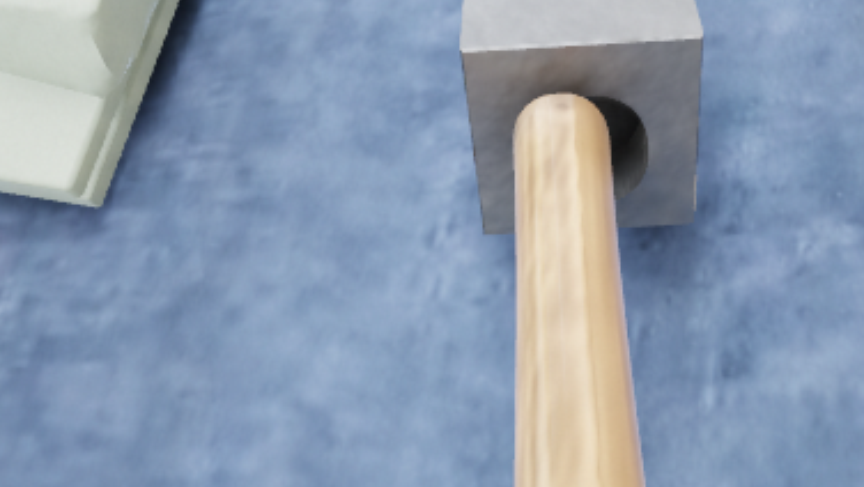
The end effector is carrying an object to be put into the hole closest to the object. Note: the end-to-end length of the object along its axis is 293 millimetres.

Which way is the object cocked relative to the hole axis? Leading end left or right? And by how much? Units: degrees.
0°
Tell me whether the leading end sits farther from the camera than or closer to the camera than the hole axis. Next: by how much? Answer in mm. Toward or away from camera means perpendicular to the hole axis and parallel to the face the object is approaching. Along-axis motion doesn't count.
closer, 7 mm
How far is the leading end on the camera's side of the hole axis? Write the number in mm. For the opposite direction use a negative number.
7
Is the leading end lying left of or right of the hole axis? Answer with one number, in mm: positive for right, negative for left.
-6
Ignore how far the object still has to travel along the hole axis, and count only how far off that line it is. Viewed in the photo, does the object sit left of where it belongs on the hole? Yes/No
Yes
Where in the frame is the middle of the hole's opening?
(590, 152)
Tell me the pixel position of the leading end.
(561, 138)
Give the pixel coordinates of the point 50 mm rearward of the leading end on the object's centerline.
(571, 328)
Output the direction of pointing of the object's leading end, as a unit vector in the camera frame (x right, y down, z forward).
[-0.02, -0.57, 0.82]
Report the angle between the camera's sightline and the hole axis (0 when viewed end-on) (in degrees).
42°
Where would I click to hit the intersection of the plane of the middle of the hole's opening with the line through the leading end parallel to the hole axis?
(561, 129)
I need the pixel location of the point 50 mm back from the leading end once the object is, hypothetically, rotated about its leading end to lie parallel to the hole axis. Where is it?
(572, 330)
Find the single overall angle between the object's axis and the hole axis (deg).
1°
